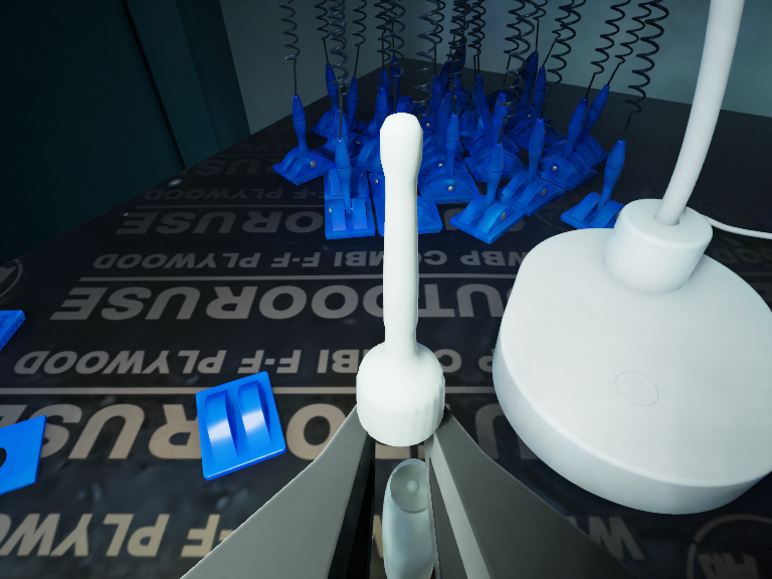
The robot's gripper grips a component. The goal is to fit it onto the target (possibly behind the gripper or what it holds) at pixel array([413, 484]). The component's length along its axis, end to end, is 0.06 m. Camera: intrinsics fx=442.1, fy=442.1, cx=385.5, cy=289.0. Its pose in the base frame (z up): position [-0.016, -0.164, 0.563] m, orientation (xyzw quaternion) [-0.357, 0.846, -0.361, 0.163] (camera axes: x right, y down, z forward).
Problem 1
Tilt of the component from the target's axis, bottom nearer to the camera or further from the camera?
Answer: nearer
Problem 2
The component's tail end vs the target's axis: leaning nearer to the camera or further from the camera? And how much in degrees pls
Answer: 1.7° further
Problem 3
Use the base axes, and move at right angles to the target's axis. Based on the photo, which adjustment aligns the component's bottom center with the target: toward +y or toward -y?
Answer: -y
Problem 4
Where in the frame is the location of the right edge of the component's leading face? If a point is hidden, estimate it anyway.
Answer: (444, 409)
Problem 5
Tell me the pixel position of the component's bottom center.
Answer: (400, 407)
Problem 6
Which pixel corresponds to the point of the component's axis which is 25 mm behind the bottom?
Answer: (400, 323)
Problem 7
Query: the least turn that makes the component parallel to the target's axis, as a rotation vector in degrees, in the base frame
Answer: [-1, -1, 0]
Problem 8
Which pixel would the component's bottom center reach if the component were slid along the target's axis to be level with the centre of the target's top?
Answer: (399, 499)
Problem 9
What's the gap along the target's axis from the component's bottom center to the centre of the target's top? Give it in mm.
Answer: 48.1 mm
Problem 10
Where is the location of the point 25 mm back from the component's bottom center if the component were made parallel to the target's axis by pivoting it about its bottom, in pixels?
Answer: (400, 326)
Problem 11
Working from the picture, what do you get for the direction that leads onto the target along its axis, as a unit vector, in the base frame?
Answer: [0.00, 0.00, -1.00]
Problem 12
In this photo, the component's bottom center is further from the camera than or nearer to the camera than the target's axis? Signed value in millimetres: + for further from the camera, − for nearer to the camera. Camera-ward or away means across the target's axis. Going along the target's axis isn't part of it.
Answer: -4.6
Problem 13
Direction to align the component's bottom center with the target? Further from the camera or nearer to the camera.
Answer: further
